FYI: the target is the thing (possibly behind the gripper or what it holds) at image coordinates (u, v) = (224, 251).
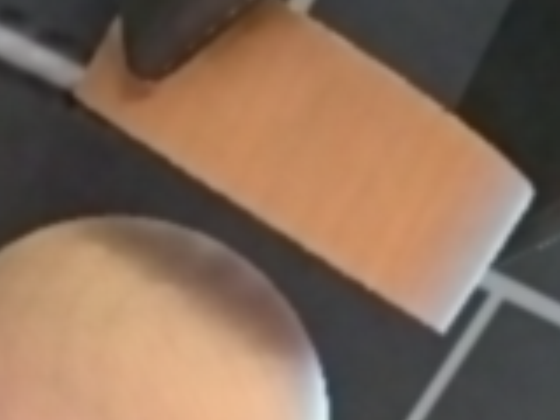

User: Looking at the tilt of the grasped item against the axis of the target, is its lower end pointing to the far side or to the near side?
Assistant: Near side
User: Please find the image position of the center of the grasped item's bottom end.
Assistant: (261, 216)
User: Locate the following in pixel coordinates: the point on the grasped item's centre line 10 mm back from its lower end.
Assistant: (318, 125)
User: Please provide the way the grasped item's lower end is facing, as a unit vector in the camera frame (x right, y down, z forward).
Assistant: [-0.54, 0.83, 0.15]
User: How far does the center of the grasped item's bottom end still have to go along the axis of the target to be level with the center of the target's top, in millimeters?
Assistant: 4.4 mm
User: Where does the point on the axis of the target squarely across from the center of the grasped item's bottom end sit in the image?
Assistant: (248, 211)
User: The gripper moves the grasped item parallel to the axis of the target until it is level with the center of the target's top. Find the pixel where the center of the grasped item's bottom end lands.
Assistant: (237, 256)
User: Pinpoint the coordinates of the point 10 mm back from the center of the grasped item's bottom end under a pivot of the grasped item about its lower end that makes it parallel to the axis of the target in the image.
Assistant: (316, 124)
